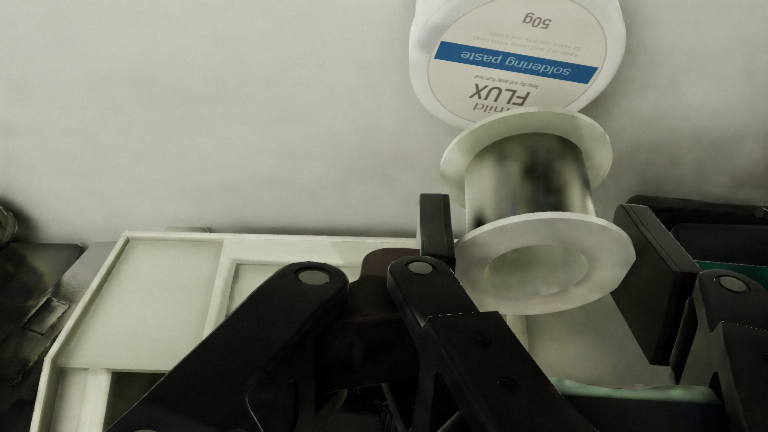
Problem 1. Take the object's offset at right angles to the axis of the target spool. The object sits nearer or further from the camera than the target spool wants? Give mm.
Further, 7.8 mm.
